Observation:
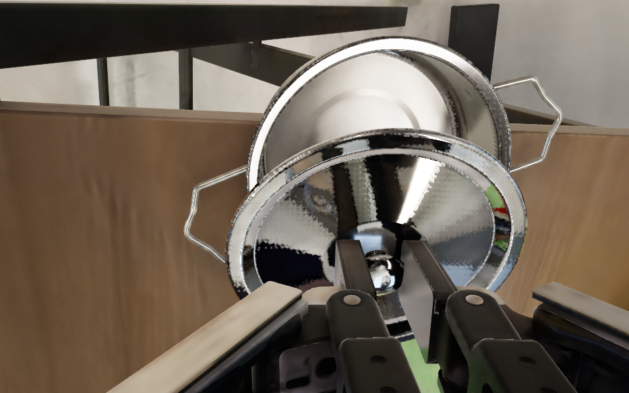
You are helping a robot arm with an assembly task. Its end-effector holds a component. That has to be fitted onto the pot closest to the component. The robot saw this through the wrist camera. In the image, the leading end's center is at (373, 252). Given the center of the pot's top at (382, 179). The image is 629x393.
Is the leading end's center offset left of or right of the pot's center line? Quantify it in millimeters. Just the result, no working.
left, 9.2 mm
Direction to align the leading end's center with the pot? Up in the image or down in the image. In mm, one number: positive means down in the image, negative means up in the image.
-16.9
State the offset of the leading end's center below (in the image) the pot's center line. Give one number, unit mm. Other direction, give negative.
16.9
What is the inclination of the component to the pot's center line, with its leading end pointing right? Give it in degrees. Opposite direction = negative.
5
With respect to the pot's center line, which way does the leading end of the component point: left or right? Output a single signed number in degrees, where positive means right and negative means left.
5
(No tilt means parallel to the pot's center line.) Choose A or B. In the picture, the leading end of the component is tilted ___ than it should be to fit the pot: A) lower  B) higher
B
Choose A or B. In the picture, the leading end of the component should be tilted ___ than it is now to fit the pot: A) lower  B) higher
A
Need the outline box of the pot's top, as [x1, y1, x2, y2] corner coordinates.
[246, 36, 513, 296]
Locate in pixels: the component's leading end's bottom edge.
(360, 329)
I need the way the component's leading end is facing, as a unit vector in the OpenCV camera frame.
[-0.05, -0.65, 0.76]
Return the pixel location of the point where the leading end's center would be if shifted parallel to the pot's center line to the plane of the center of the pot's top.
(355, 223)
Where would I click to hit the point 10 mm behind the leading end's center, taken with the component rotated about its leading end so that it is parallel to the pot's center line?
(382, 266)
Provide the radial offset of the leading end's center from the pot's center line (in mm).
19.3 mm
